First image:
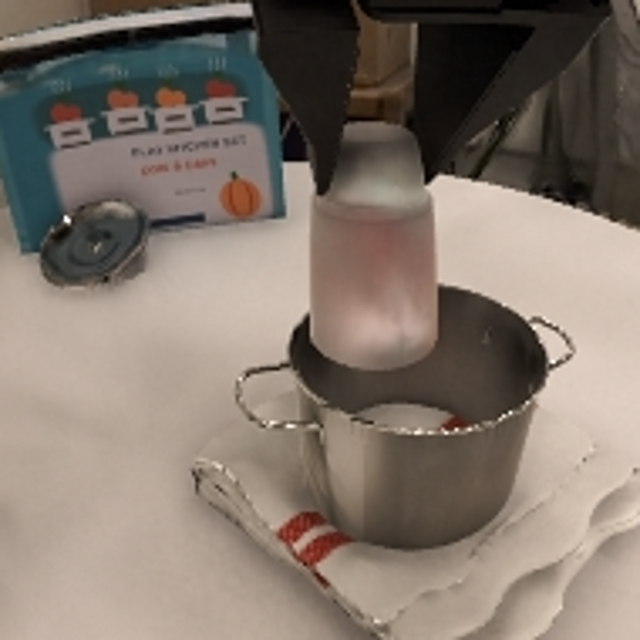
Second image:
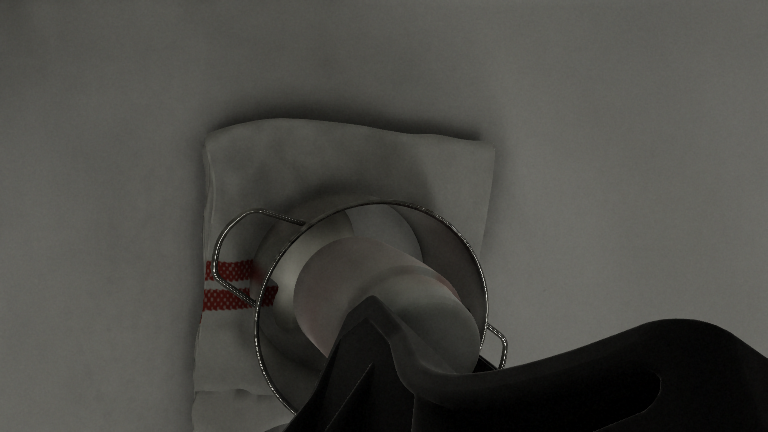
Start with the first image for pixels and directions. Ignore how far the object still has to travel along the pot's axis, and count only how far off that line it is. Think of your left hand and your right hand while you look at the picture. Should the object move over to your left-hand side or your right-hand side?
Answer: It should move over to the right-hand side.
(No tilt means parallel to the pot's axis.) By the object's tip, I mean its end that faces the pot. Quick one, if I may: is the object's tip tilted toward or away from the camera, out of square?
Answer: Away
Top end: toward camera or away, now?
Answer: toward
